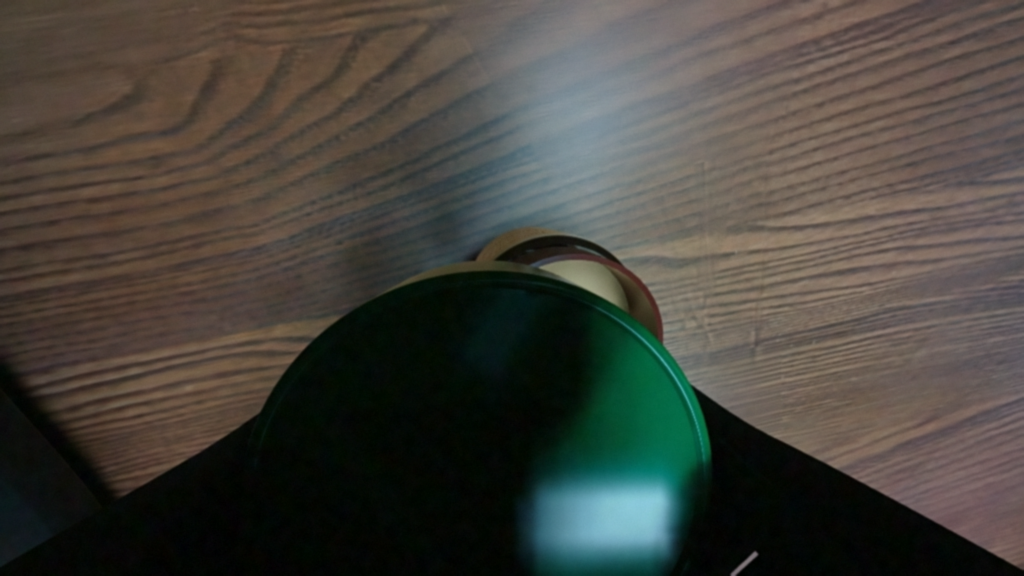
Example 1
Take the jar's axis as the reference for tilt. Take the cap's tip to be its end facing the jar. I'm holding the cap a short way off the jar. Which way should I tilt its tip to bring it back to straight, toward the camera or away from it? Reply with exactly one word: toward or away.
toward

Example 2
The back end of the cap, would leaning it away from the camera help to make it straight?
Yes

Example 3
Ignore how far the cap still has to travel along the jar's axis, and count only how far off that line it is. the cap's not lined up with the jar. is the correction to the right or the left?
to the right

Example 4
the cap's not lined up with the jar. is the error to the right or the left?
to the left
